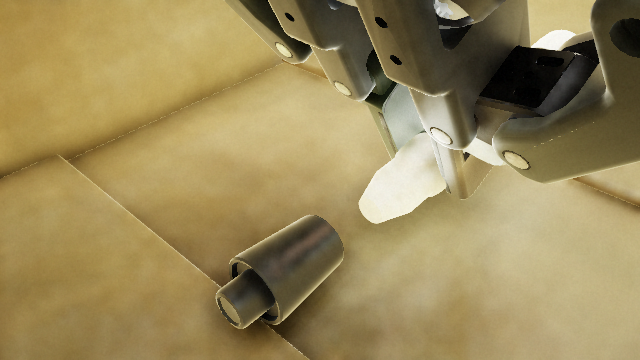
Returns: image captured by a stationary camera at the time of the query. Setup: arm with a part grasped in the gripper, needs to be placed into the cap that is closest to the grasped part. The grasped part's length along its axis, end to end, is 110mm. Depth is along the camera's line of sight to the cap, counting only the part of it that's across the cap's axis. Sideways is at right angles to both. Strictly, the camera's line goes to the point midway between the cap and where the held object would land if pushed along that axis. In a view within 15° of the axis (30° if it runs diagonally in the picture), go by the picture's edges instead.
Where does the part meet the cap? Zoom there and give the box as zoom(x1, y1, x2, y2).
zoom(230, 140, 450, 360)
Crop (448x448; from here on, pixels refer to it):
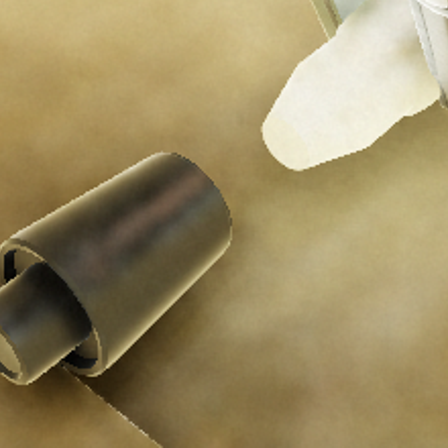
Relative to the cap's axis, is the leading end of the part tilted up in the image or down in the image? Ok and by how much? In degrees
1 degree down
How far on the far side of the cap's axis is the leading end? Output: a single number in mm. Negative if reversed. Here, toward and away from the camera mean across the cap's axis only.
-3.4
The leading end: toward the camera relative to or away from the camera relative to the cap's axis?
toward
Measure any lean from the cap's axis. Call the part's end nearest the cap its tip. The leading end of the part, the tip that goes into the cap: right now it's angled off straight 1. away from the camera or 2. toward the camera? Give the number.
1
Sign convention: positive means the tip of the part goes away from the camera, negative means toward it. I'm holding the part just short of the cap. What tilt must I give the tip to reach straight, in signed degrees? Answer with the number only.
-4
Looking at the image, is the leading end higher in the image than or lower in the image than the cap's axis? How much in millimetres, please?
1.6 mm lower
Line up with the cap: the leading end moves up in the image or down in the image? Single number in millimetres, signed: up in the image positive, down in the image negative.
1.6
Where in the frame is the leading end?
(285, 144)
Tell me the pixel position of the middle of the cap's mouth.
(186, 204)
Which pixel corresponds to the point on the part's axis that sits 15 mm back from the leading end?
(356, 86)
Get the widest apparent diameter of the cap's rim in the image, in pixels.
116
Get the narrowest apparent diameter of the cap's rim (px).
60
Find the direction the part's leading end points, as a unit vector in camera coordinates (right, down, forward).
[-0.70, 0.50, -0.51]
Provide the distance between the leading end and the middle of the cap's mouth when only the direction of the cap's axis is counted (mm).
15.3
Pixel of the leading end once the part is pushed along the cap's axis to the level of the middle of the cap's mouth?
(206, 205)
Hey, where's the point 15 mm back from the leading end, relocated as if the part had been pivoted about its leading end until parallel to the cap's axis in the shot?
(353, 91)
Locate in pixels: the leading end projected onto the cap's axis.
(265, 143)
